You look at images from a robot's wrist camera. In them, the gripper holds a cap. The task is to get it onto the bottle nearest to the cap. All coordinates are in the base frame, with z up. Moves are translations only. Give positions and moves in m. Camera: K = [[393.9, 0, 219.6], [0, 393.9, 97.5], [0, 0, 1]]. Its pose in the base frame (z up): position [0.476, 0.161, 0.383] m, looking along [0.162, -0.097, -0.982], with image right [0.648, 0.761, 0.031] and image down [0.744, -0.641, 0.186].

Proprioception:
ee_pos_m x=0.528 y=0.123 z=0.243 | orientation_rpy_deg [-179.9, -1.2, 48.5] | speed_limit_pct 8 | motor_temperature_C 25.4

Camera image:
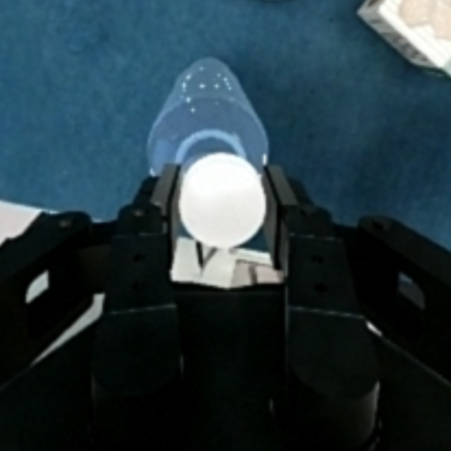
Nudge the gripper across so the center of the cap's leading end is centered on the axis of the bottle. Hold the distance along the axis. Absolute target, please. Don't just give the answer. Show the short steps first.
Now at x=0.528 y=0.123 z=0.243
Move by x=-0.006 y=0.000 z=0.000
x: 0.528 - 0.006 = 0.522
y: 0.123 + 0.000 = 0.123
z: 0.243 + 0.000 = 0.243
Answer: x=0.522 y=0.123 z=0.243
